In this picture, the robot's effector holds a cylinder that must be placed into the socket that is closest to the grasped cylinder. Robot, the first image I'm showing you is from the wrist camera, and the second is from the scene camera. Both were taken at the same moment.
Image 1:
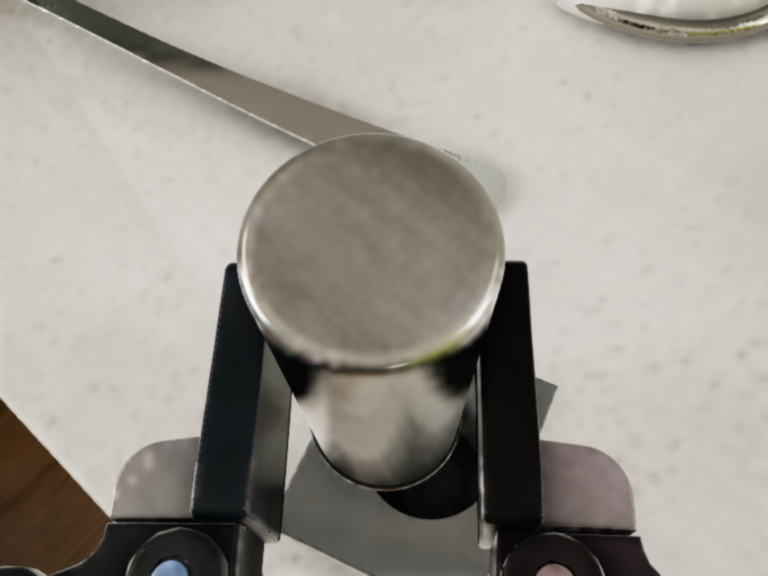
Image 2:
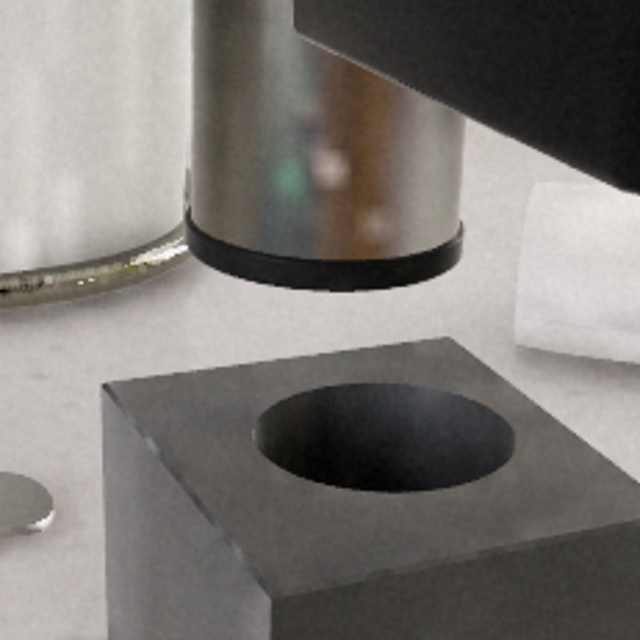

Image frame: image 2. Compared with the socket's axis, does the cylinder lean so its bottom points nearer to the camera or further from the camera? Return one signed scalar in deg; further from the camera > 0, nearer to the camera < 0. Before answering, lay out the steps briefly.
Bottom at [324, 246]
20 mm back along its center line: [331, 80]
If it were straight, that would be at [329, 80]
The difference has a component of 0.2 px further from the camera
At about 2.06 px/mm, that's 0.2 / 2.06 = 0.1 mm
Its rear end leans asin(0.1 / 20) = 0° that way
Answer: 0
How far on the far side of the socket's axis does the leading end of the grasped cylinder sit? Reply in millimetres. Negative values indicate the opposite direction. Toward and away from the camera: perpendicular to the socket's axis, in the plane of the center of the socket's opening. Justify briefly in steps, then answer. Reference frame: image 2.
Bottom at [324, 246], socket at [385, 434]
Gap along the axis ≈ 27.1 mm
Pushed straight in, it lands at [319, 452]
Its miss has a component of 20.8 px nearer to the camera
Scale that way ≈ 3.34 px/mm
Offset = 20.8 / 3.34 = 6.2 mm
Answer: -6.2
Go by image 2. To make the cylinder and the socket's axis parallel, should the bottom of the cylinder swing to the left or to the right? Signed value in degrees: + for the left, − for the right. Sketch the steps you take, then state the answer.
Bottom at [324, 246]
20 mm back along its center line: [331, 80]
If it were straight, that would be at [329, 80]
The difference has a component of 2.2 px to the right
At about 8.83 px/mm, that's 2.2 / 8.83 = 0.2 mm
Its rear end leans asin(0.2 / 20) = 1° that way, so its bottom points to the left
Answer: -1
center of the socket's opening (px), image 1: [429, 449]
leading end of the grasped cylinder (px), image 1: [385, 414]
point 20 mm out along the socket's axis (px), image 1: [431, 431]
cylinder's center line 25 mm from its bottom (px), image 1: [382, 381]
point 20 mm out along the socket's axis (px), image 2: [391, 287]
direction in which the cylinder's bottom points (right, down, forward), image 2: [-0.07, 0.92, 0.39]
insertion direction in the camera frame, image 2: [-0.06, 0.92, 0.40]
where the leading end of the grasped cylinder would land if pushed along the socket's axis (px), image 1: [389, 441]
